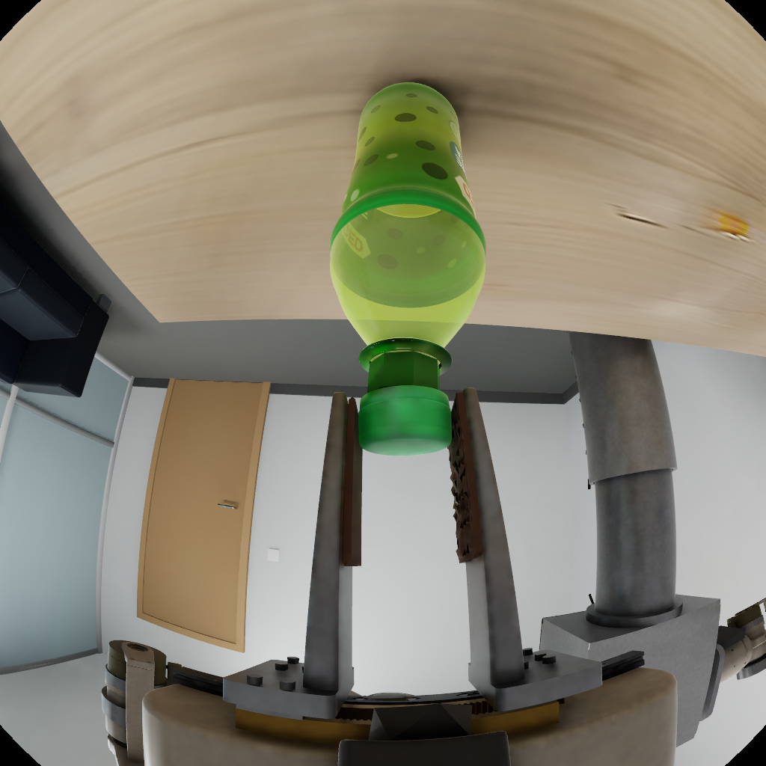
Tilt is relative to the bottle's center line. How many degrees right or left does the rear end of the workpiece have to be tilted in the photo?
4° left.
